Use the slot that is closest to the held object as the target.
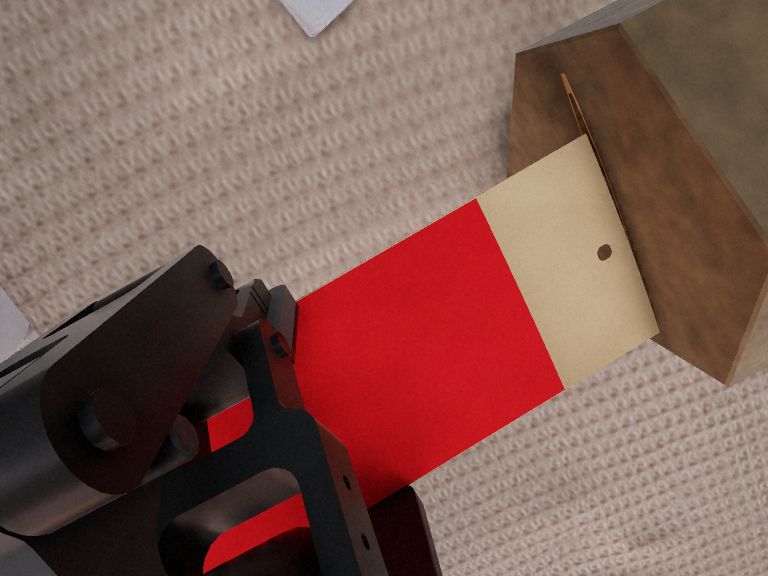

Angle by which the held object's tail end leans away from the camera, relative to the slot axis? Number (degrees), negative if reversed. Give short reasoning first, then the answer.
If it were straight, the held object would be seen about 66° from end-on
It's seen about 64° from end-on
Its tail end leans 66 - 64 = 2° nearer to the camera, so its leading end points further from the camera
=> -2
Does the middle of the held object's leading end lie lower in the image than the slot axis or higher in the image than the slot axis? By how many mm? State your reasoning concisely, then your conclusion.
Leading end at [627, 239], slot at [613, 210]
Gap along the axis ≈ 1.1 mm
Pushed straight in, it lands at [630, 237]
Its miss has a component of 32.5 px toward the bottom of the picture
Scale that way ≈ 3.35 px/mm
Offset = 32.5 / 3.35 = 9.7 mm
=> Lower, 9.7 mm
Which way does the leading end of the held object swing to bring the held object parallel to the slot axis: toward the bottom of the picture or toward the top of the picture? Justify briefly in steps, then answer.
Leading end at [627, 239]
50 mm back along its center line: [484, 324]
If it were straight, that would be at [479, 318]
The difference has a component of 7.4 px toward the bottom of the picture
At about 3.41 px/mm, that's 7.4 / 3.41 = 2.2 mm
Its tail end leans asin(2.2 / 50) = 3° that way, so its leading end points toward the top of the picture
=> Down
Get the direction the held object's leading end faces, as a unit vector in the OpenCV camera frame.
[0.86, -0.50, 0.06]
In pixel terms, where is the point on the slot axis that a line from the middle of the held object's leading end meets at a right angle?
[610, 212]
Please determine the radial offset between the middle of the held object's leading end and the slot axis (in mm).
9.7 mm
